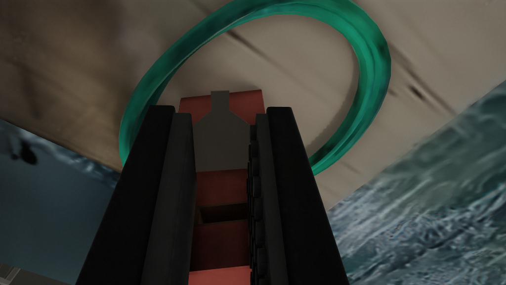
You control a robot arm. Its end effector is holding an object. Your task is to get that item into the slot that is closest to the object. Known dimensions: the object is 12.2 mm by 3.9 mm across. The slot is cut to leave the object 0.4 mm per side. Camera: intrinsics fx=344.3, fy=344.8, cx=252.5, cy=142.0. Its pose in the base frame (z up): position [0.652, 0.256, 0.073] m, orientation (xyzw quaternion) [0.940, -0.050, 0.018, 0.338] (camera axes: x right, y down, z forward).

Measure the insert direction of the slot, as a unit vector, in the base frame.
[0.00, -1.00, 0.00]

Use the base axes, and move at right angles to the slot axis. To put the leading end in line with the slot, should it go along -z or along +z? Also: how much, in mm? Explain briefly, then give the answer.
Move right ≈ -0.3 mm, along [0.99, 0.00, -0.14]
Move farther from the camera ≈ 0.0 mm, along [-0.14, 0.00, -0.99]
z: -0.3 × -0.14 + 0.0 × -0.99 = 0.0 mm
=> 0.0 mm

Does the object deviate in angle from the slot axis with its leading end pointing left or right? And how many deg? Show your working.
Leading end at (221, 175)
10 mm back along its center line: (221, 137)
If it were straight, that would be at (213, 137)
The difference has a component of 7.2 px right
At about 5.44 px/mm, that's 7.2 / 5.44 = 1.3 mm
Its tail end leans asin(1.3 / 10) = 7° that way, so its leading end points left
=> 7 degrees left

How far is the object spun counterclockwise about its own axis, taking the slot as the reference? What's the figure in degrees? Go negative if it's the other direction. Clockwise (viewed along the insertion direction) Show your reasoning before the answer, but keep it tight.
Across its leading end, its midline runs from (191, 178) to (251, 173)
Matched to the slot, that would run from (191, 176) to (251, 175)
So it's rolled about 5° counterclockwise
=> 5

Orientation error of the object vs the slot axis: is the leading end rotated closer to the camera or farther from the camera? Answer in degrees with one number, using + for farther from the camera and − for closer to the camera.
2

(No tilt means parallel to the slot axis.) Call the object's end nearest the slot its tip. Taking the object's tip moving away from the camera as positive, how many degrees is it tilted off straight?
2°

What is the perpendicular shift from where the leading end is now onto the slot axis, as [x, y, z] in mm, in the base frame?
[-0.3, 0.0, 0.1]

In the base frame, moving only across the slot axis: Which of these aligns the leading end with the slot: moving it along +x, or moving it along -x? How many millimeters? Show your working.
Move right ≈ -0.3 mm, along [0.99, 0.00, -0.14]
Move farther from the camera ≈ 0.0 mm, along [-0.14, 0.00, -0.99]
x: -0.3 × 0.99 + 0.0 × -0.14 = -0.3 mm
=> 0.3 mm -x

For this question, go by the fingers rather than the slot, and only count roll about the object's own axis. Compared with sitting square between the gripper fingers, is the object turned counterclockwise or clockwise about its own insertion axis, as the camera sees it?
Counterclockwise

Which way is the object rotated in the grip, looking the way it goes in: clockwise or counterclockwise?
counterclockwise
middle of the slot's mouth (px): (227, 212)
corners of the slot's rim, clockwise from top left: (199, 207), (255, 201), (257, 217), (198, 224)
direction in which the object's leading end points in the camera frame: [-0.05, 0.76, 0.64]
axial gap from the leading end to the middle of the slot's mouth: 11.6 mm
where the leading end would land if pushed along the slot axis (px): (228, 212)
